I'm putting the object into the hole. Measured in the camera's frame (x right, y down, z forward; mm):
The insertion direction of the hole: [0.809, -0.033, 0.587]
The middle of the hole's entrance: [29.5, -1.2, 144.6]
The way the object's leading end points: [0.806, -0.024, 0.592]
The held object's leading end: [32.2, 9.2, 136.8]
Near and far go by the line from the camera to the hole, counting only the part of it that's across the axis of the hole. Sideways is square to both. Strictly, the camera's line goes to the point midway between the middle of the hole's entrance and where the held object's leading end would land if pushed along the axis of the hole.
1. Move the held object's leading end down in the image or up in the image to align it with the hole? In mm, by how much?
11 mm up
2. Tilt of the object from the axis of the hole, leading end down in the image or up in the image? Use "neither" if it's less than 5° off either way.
neither
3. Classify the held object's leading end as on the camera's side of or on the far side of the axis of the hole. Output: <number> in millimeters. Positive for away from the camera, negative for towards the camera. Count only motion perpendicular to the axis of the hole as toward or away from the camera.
-7
